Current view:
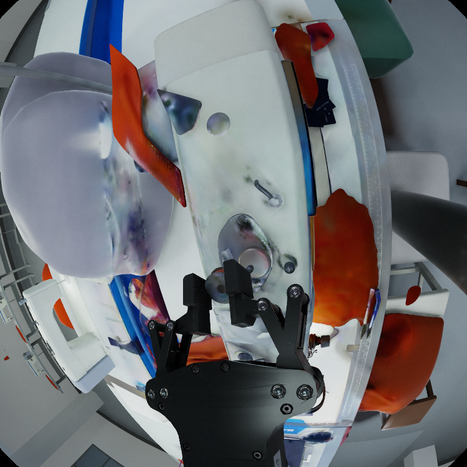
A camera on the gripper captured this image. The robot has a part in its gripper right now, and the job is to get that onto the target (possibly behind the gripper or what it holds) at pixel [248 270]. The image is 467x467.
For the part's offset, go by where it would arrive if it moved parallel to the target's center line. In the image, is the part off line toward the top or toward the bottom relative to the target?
Toward the top
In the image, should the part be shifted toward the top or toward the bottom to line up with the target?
Toward the bottom
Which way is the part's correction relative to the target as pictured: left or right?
Right
